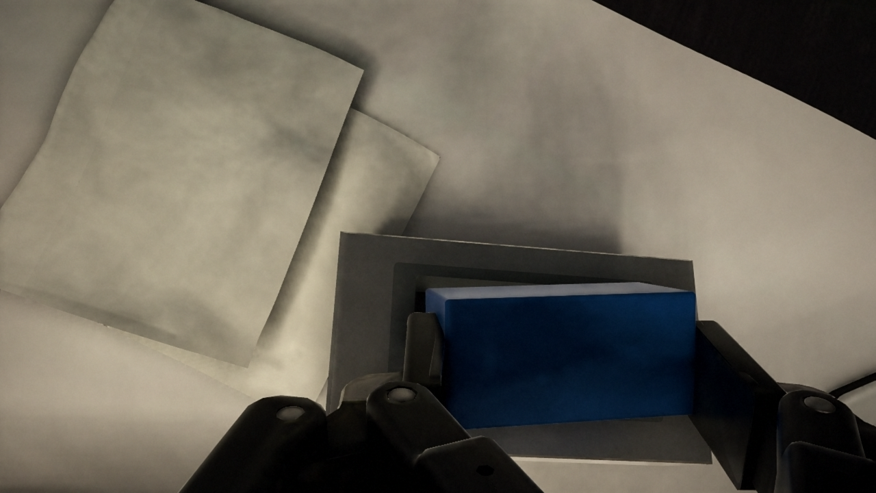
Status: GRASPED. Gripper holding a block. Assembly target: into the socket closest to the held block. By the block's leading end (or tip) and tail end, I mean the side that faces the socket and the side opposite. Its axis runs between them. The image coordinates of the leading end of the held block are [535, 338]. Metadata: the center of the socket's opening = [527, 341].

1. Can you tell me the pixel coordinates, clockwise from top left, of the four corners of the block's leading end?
[424, 288], [639, 281], [639, 386], [425, 399]
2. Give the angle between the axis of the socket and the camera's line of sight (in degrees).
20
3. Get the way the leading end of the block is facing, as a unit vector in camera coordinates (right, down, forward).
[-0.17, -0.04, 0.98]
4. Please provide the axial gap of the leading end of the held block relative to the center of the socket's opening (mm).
6.6
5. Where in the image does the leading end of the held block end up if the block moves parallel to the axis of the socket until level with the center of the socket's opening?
[528, 343]
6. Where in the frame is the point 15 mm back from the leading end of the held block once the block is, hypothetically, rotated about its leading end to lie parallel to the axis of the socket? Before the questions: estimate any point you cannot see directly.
[553, 327]
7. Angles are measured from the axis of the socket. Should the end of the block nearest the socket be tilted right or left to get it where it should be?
right
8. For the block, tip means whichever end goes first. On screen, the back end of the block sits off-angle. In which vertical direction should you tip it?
Up
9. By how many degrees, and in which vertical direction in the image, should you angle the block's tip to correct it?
21° down
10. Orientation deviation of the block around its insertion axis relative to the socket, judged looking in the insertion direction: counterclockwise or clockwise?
counterclockwise
